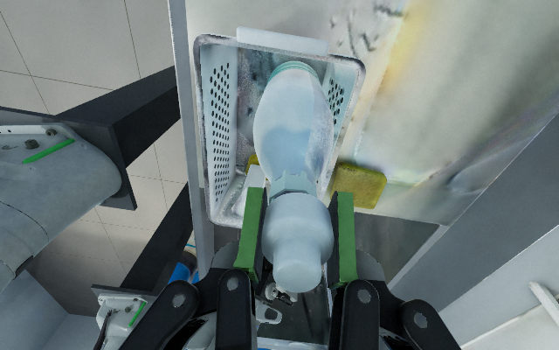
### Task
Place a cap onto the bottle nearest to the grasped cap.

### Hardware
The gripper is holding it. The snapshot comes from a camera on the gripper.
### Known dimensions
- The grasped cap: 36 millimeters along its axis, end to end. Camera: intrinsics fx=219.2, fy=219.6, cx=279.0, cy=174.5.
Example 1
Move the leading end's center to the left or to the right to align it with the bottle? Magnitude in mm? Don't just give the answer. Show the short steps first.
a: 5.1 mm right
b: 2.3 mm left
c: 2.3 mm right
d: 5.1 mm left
Leading end at x=296, y=218, bottle at x=292, y=207
Gap along the axis ≈ 10.1 mm
Pushed straight on, it lands at x=296, y=205
Its miss has a component of 4.0 px to the right
Scale that way ≈ 1.76 px/mm
Offset = 4.0 / 1.76 = 2.3 mm
Answer: b

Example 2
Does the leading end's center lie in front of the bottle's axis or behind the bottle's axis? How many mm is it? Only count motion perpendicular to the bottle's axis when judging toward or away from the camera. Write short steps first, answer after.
Leading end at x=296, y=218, bottle at x=292, y=207
Gap along the axis ≈ 10.1 mm
Pushed straight on, it lands at x=296, y=205
Its miss has a component of 2.3 px toward the viewer
Scale that way ≈ 1.27 px/mm
Offset = 2.3 / 1.27 = 1.8 mm
Answer: 1.8 mm in front

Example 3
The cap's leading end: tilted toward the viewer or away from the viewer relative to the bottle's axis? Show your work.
If it were straight, the cap would be seen about 47° from end-on
It's seen about 39° from end-on
Its tail end leans 47 - 39 = 8° toward the viewer, so its leading end points away from the viewer
Answer: Away
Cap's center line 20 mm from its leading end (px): x=296, y=247
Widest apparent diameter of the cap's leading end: 65 px
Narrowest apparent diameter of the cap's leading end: 52 px
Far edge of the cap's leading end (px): x=296, y=243
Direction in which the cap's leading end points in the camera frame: [0.06, -0.46, 0.88]
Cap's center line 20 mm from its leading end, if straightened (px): x=297, y=251
